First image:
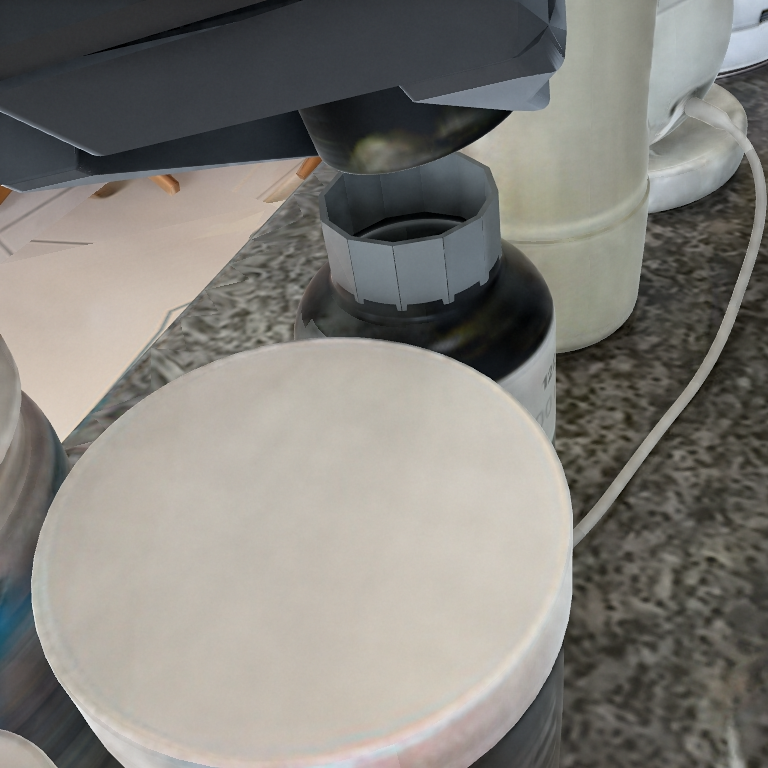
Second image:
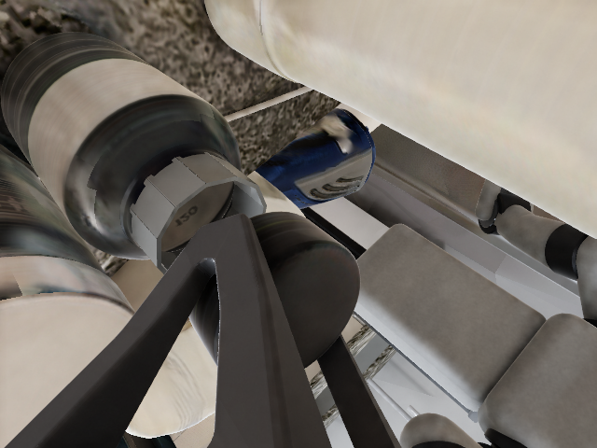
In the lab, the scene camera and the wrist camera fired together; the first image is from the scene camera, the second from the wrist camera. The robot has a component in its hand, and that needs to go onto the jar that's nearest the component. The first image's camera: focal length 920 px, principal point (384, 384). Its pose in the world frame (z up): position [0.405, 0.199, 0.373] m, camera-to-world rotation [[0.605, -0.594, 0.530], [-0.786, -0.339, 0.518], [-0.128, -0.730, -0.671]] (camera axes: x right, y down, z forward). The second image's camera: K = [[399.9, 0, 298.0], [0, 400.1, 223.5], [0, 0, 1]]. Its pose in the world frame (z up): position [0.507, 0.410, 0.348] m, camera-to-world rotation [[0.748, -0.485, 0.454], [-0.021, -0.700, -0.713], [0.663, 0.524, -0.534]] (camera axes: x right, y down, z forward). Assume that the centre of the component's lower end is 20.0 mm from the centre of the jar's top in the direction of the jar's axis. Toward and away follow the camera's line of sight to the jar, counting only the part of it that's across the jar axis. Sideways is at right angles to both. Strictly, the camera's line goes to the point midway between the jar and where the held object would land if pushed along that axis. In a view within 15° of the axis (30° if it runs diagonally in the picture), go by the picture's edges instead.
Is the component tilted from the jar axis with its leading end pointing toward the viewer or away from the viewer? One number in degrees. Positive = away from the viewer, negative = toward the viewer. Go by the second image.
+12.8
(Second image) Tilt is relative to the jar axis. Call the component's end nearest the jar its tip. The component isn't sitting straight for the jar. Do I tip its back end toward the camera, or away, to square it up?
Away
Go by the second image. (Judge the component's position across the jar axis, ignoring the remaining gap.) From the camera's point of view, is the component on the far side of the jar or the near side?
The far side
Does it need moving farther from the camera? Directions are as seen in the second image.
No.
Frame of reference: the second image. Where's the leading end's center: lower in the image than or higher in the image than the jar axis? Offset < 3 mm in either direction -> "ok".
ok
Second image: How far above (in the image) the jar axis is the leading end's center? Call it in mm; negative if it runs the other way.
-0.6
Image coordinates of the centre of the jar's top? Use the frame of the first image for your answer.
(406, 193)
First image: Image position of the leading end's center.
(422, 112)
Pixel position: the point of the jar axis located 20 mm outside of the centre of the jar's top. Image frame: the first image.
(395, 111)
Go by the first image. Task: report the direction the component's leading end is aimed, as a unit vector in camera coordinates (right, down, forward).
[0.35, 0.70, 0.62]
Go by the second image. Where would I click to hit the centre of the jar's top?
(215, 234)
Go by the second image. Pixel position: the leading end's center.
(259, 279)
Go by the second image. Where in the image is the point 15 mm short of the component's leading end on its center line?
(285, 308)
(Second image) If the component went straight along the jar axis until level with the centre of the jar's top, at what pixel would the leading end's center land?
(222, 243)
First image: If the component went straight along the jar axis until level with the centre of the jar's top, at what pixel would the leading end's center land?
(431, 195)
